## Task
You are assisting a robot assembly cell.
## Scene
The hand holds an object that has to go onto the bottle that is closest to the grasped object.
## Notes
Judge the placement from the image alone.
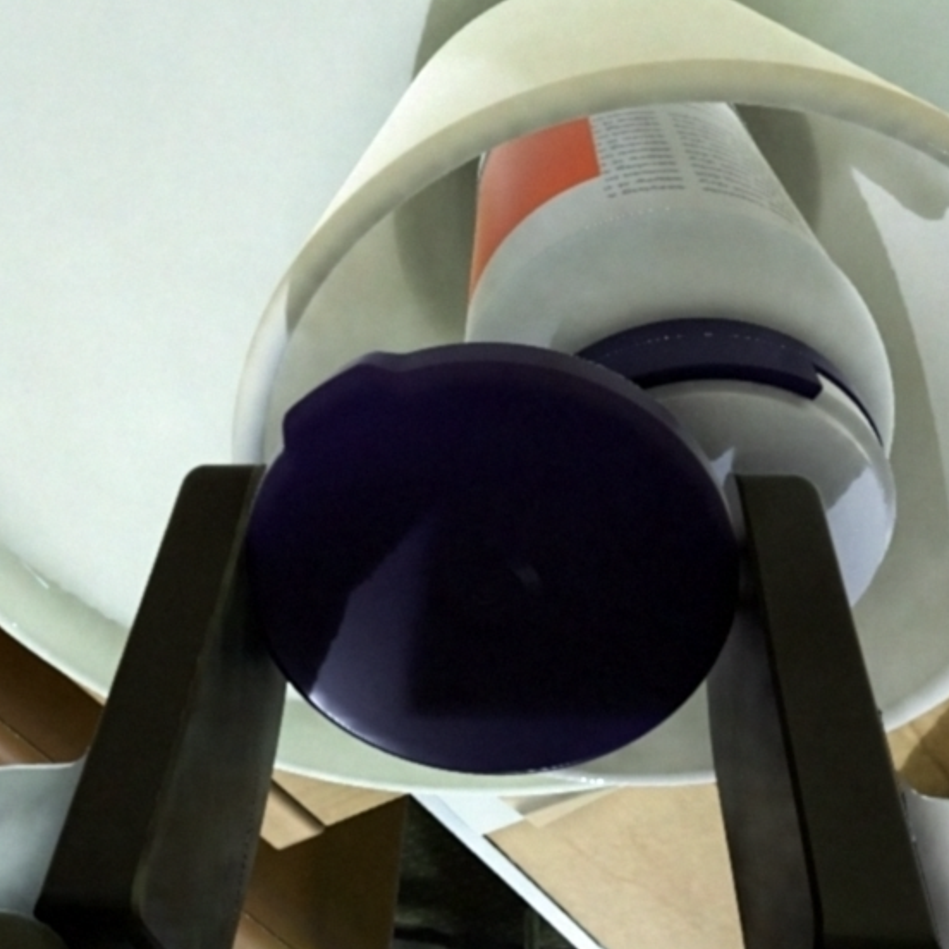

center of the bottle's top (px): (697, 549)
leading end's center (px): (483, 556)
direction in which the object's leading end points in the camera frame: [0.08, -0.43, 0.90]
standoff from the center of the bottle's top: 13.1 mm
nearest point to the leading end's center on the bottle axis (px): (720, 650)
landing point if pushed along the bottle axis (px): (488, 462)
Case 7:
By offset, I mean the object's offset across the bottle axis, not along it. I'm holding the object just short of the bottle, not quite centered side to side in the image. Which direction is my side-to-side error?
Leftward.
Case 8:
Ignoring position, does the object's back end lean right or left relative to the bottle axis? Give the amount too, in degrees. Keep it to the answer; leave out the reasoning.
0 deg
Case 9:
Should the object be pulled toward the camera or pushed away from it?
pushed
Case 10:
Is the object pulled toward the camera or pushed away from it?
pulled
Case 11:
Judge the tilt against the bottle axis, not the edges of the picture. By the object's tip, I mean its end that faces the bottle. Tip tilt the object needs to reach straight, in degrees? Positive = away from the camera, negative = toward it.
-7°
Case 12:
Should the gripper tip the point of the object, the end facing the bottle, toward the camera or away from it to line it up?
Toward the camera
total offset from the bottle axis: 22.2 mm
